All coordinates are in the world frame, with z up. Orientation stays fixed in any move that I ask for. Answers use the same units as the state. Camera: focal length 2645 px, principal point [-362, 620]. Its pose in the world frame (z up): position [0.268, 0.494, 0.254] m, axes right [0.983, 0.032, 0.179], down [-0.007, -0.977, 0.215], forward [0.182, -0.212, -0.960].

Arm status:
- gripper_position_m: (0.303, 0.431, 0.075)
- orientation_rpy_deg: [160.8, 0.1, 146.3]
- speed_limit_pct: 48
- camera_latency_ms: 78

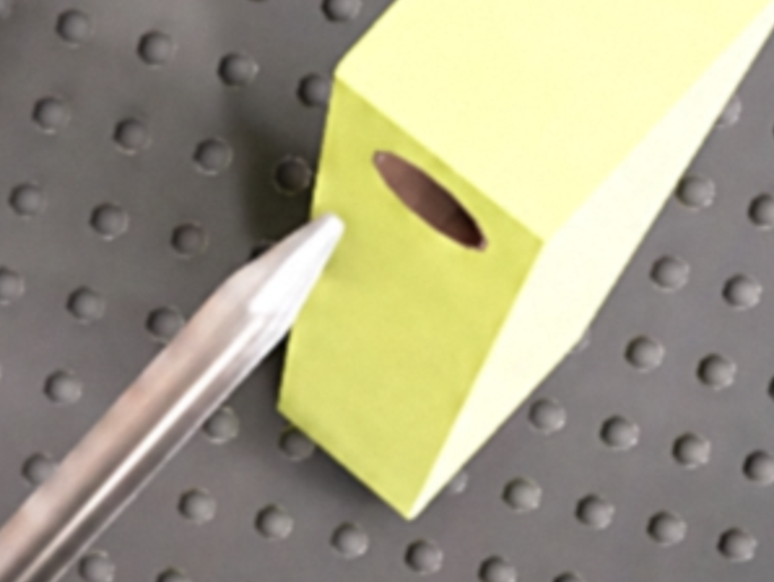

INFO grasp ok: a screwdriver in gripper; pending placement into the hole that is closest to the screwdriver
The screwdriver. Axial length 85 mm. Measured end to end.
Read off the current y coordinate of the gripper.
0.431 m

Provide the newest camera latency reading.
78 ms
